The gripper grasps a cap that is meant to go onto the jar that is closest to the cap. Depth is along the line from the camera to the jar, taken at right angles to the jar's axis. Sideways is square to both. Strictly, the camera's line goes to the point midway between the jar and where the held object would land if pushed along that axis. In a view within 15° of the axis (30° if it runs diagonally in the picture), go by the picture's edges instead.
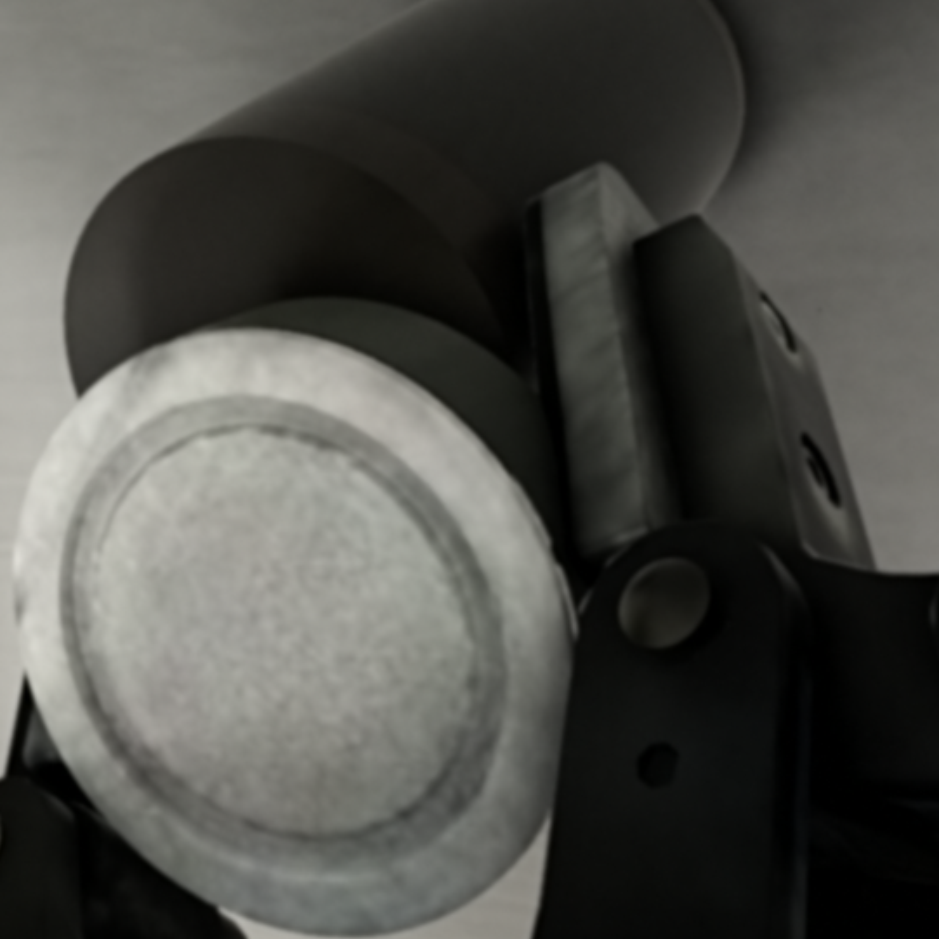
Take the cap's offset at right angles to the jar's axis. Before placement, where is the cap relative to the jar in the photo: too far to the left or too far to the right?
It's too far to the right.
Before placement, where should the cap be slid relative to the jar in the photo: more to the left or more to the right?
It should be slid more to the left.
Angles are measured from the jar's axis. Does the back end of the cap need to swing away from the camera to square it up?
Yes
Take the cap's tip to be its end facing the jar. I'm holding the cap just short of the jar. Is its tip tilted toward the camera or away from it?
Away from the camera.
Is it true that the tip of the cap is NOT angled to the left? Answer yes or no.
yes
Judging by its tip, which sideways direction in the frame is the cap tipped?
Right
